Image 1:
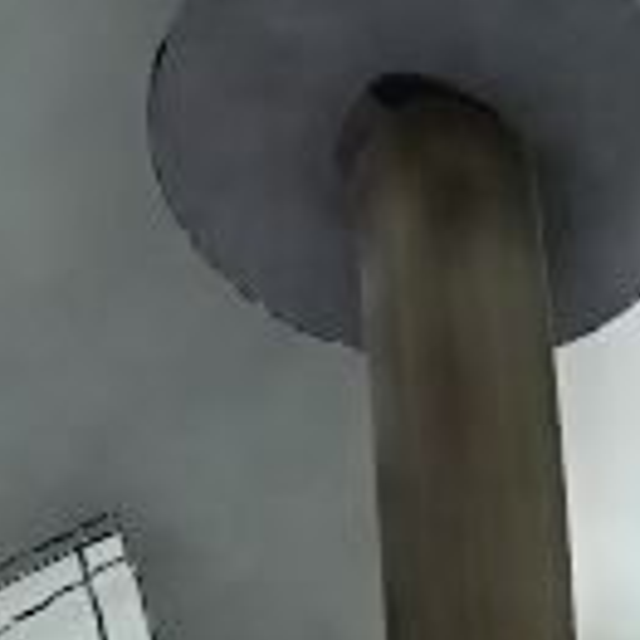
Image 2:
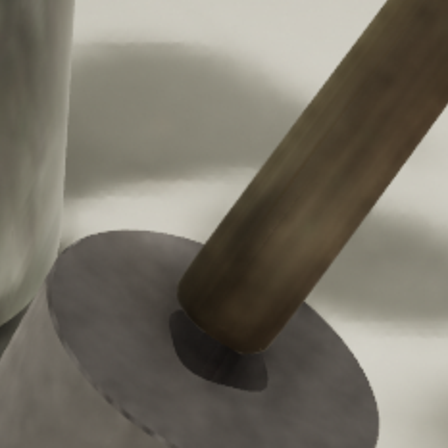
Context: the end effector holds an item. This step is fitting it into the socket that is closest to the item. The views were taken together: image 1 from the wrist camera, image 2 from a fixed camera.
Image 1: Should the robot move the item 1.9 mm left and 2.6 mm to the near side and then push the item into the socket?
No. That move goes the wrong way. Tilt the item's back end 11 deg left and 18 deg to the near side, pivoting on its leading end. Shift the item 1.9 mm left and 2.6 mm to the far side. Then slide it straight in.
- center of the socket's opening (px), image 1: [424, 147]
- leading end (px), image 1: [441, 143]
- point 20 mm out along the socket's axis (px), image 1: [409, 208]
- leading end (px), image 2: [211, 329]
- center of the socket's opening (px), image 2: [218, 350]
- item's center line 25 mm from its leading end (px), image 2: [292, 220]
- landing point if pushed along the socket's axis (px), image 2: [203, 342]
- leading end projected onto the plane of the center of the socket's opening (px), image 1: [443, 134]
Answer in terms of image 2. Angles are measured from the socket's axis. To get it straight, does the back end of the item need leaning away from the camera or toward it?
Toward the camera
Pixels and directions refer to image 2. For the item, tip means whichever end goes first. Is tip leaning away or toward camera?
toward
